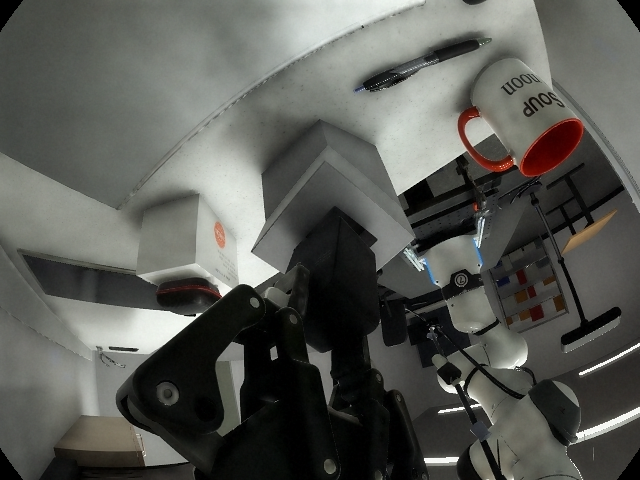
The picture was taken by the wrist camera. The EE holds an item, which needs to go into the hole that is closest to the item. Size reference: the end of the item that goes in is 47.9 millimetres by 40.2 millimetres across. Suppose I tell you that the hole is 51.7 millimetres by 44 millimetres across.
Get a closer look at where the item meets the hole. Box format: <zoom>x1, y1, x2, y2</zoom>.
<zoom>240, 160, 460, 380</zoom>
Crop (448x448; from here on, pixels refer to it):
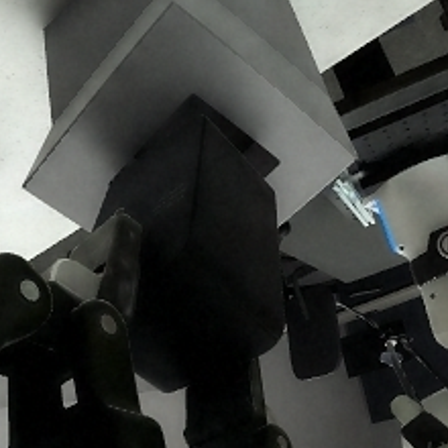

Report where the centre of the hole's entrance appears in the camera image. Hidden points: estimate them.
(193, 173)

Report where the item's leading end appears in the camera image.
(191, 180)

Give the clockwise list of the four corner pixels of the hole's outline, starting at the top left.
(192, 91), (282, 162), (193, 242), (106, 185)

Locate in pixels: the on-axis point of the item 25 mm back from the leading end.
(186, 222)

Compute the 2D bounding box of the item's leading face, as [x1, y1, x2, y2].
[115, 111, 269, 240]

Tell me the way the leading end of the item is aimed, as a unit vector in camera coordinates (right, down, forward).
[0.12, -0.52, 0.84]

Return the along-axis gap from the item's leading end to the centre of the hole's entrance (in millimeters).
5

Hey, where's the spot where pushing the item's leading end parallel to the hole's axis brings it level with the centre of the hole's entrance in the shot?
(192, 174)

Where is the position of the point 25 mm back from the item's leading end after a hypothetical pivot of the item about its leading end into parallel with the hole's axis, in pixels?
(190, 222)

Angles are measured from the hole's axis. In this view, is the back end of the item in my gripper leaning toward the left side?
Yes

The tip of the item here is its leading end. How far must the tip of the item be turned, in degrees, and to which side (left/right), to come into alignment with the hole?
3 degrees, left

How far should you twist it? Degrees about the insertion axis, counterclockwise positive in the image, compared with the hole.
+9

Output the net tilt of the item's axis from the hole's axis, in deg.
3
